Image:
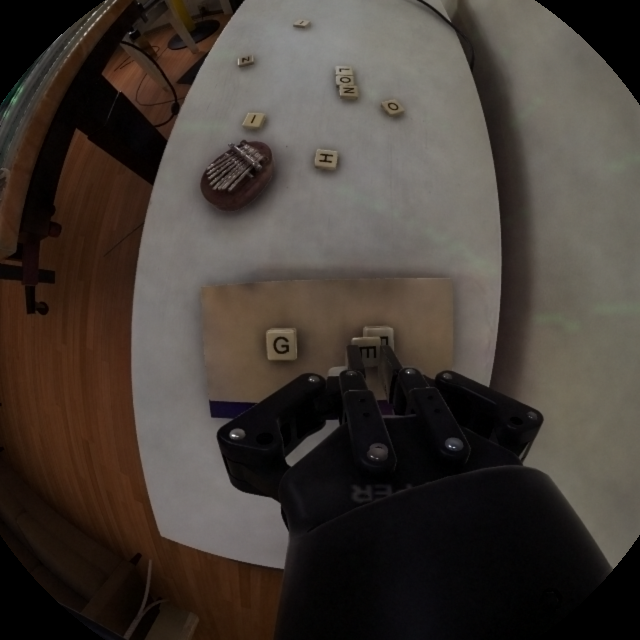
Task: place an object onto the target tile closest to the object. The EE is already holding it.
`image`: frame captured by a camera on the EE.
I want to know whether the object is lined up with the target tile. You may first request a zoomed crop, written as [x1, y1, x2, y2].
[320, 300, 420, 400]
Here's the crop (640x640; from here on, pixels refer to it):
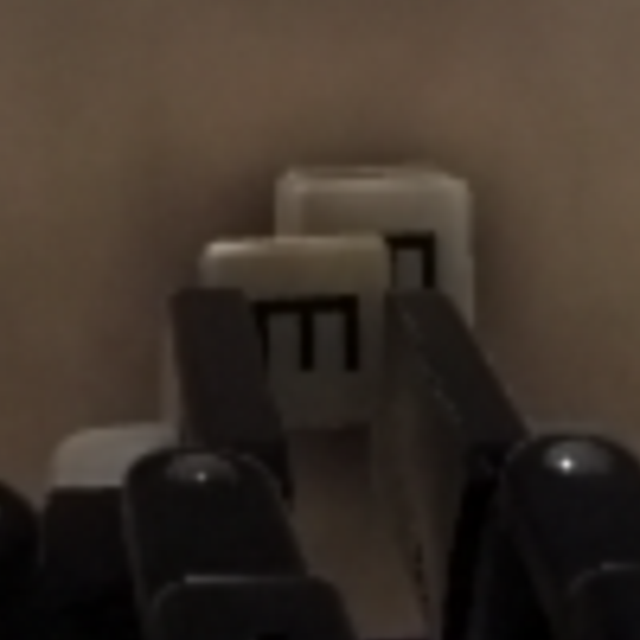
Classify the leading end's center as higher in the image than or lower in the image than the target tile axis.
Lower
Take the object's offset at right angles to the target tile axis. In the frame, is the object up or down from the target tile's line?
It's down from the line in the frame.
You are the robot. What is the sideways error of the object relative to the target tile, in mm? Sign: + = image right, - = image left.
-10.1 mm
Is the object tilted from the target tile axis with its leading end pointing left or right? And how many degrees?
Hard to tell from this view: probably between 24° left and 8° right. I'd look again from closer, or from another side.
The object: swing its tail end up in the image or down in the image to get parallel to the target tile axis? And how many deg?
Hard to tell from this view: somewhere between 8° up and 24° down. I'd look again from closer, or from another side.
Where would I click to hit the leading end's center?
(294, 329)
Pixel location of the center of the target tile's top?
(385, 271)
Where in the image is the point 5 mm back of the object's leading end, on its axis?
(301, 337)
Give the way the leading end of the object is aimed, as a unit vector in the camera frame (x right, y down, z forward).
[0.03, -0.04, 1.00]
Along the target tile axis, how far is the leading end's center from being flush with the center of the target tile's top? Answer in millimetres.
Hard to tell from nearly end-on: about 0 to 8 mm. A look from the side would settle it.
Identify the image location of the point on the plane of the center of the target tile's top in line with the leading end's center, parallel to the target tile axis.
(291, 326)
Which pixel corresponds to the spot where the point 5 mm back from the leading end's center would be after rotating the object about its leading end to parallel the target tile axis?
(302, 336)
